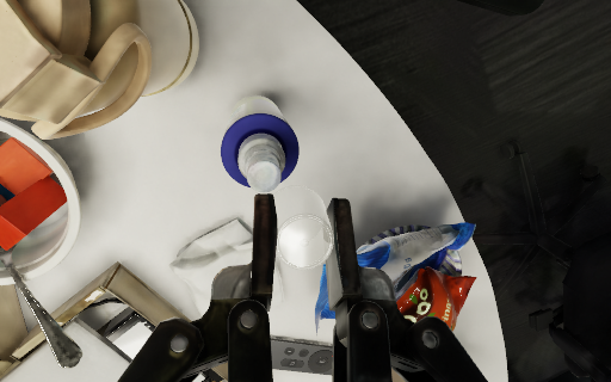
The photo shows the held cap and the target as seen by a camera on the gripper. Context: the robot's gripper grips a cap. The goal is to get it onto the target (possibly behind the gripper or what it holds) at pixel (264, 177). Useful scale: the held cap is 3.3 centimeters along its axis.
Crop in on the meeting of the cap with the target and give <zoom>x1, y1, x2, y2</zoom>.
<zoom>170, 140, 360, 330</zoom>
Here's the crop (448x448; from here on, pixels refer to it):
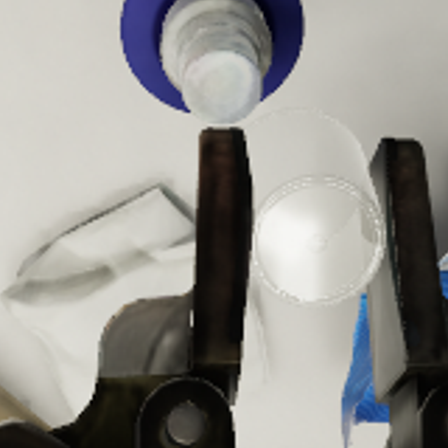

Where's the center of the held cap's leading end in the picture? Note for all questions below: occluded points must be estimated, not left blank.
(295, 179)

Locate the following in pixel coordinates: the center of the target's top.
(222, 89)

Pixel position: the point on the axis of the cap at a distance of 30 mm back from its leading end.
(314, 236)

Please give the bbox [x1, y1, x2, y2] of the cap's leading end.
[221, 107, 367, 249]

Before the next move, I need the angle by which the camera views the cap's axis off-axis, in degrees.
17°

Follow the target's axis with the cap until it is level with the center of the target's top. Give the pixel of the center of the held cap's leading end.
(275, 119)

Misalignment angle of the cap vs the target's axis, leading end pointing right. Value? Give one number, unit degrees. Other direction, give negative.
0

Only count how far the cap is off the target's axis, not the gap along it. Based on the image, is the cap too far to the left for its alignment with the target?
No

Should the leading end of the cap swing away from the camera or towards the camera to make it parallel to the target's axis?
towards

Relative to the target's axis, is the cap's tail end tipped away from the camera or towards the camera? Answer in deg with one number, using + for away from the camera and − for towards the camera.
-8

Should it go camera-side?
Yes.

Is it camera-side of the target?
No.
